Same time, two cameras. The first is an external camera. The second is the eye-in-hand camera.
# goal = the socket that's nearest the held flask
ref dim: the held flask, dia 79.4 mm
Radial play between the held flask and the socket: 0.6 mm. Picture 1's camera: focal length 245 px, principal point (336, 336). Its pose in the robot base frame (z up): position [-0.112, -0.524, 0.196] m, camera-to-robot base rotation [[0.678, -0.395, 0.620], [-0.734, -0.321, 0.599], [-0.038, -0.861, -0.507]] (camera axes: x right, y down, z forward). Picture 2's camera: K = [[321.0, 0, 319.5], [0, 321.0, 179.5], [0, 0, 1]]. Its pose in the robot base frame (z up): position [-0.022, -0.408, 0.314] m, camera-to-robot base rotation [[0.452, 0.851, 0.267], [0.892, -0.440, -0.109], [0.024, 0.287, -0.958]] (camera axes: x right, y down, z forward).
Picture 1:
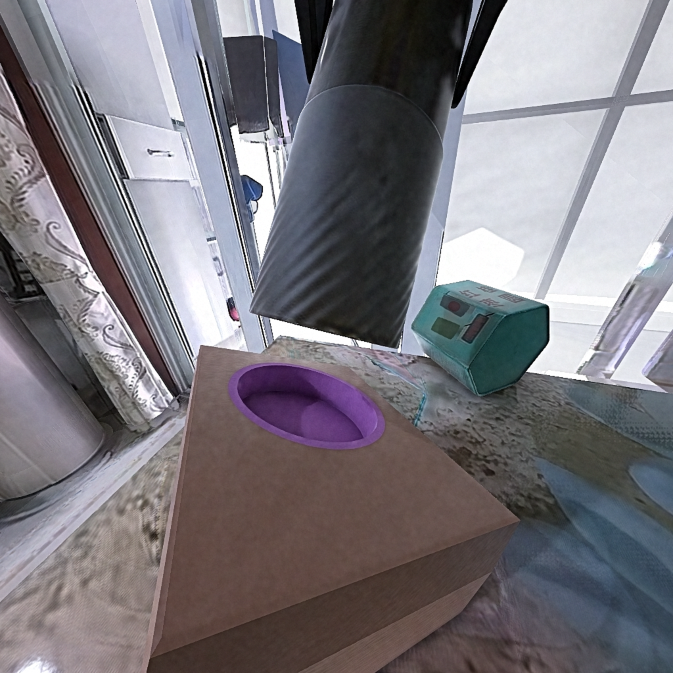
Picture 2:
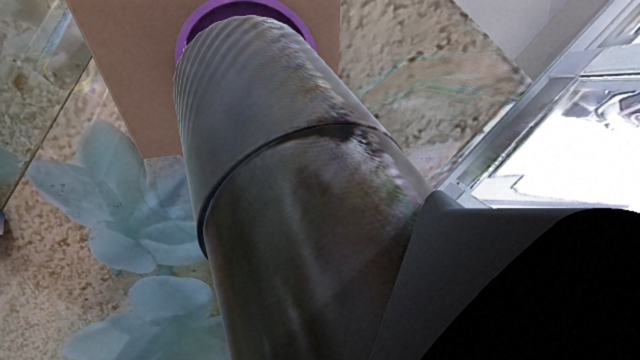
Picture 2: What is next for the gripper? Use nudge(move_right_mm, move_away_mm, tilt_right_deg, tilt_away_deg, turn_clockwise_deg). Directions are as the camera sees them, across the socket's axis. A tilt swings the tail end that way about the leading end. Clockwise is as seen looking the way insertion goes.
nudge(0.3, 3.9, -10, -1, 0)
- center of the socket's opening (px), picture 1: (310, 395)
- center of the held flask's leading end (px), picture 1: (324, 331)
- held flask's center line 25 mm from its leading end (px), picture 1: (335, 286)
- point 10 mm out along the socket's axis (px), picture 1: (315, 379)
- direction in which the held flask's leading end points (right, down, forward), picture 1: [-0.24, 0.97, 0.02]
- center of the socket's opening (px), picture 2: (250, 70)
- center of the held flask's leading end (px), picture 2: (252, 93)
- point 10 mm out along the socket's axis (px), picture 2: (251, 77)
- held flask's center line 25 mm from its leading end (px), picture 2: (263, 116)
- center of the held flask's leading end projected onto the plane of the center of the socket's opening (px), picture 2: (249, 64)
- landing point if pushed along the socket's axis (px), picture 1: (304, 394)
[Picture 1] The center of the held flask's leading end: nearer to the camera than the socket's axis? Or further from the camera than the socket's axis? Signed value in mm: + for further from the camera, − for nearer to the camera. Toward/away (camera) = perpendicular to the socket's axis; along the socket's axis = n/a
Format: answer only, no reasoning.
-2
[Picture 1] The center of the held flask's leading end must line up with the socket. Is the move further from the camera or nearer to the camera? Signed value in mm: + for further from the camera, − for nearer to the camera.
2
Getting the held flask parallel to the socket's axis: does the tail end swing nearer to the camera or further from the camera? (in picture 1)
nearer
